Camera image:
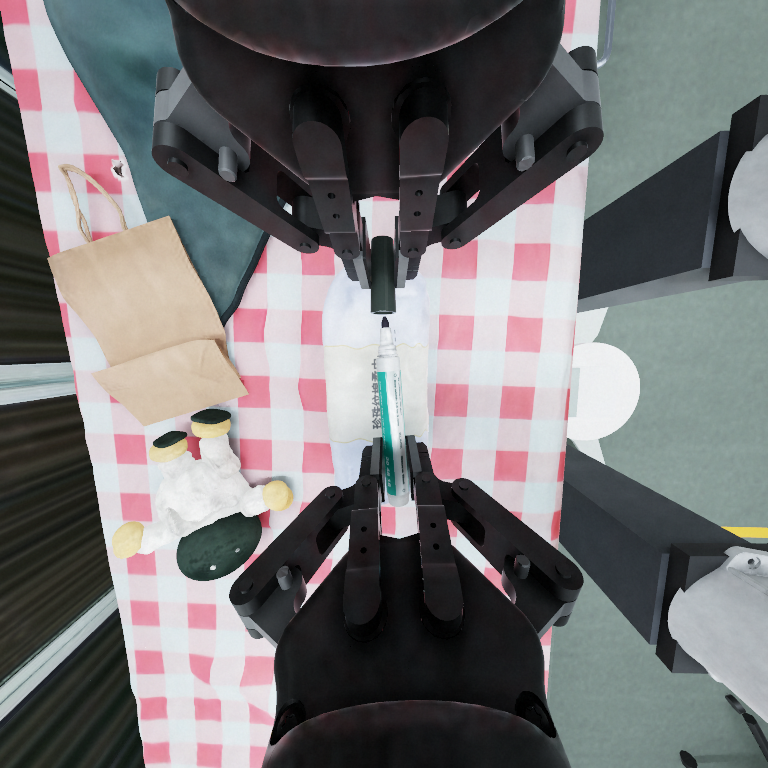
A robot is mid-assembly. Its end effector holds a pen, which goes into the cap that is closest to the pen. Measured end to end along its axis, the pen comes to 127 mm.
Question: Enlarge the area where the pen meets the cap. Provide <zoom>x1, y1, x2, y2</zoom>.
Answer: <zoom>330, 280, 430, 380</zoom>
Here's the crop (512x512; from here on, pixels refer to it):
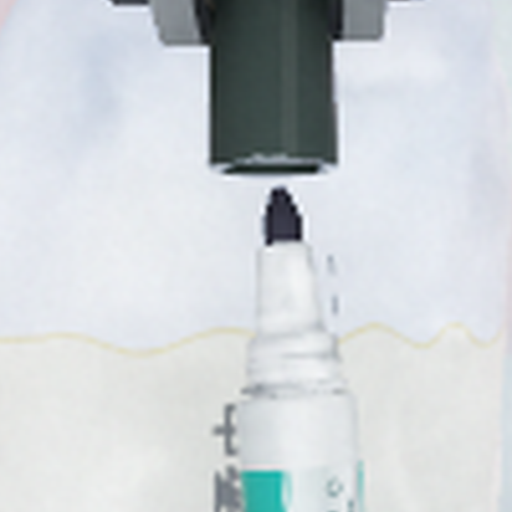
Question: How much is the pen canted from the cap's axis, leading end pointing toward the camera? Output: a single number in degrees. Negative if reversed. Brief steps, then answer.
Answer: If it were straight, the pen would be seen about 83° from end-on
It's seen about 81° from end-on
Its rear end leans 83 - 81 = 2° toward the camera, so its leading end points away from the camera
Final answer: -2
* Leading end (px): (279, 186)
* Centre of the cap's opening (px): (273, 169)
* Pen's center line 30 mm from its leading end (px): (297, 422)
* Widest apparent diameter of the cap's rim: 103 px
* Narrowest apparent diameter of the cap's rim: 14 px
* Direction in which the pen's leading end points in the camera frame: [-0.08, -0.99, -0.10]
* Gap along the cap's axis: 1.5 mm
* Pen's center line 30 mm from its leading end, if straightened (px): (282, 423)
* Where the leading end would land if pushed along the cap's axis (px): (278, 174)
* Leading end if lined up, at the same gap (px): (273, 181)
